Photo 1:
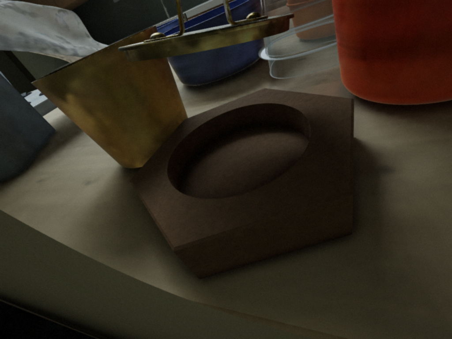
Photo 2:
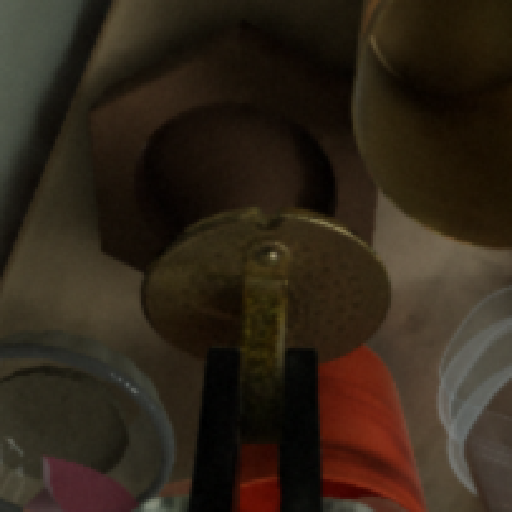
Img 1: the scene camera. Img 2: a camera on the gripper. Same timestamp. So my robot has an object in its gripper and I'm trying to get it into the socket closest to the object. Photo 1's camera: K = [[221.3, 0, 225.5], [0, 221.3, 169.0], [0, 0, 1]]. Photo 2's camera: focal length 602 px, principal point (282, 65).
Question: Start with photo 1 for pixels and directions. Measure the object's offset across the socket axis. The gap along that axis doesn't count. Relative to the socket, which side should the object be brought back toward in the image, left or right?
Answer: Left
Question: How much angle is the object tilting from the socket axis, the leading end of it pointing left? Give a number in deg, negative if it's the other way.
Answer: +11
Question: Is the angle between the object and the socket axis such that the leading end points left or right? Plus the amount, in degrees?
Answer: left, 11°
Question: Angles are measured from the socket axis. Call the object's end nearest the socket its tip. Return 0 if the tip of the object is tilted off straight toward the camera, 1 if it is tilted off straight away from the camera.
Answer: 0
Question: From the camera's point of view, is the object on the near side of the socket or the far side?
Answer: The far side.
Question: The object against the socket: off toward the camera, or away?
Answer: away
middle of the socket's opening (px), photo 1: (234, 141)
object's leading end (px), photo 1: (208, 43)
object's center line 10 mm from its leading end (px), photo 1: (202, 8)
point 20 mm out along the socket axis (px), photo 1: (216, 95)
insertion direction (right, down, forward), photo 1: [0.33, 0.73, 0.60]
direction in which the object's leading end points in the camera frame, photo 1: [0.16, 0.83, 0.54]
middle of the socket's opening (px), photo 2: (235, 194)
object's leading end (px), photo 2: (267, 289)
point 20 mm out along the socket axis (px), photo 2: (226, 237)
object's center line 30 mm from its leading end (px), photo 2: (270, 416)
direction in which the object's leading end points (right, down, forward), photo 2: [-0.04, -0.54, 0.84]
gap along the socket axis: 34 mm
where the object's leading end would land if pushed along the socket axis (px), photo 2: (274, 206)
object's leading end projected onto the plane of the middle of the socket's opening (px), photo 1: (237, 125)
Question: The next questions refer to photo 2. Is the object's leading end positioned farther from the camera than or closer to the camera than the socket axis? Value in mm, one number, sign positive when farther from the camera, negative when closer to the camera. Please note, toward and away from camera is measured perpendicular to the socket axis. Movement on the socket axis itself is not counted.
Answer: +2
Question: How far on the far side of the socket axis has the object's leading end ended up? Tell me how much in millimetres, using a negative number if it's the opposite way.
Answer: +2
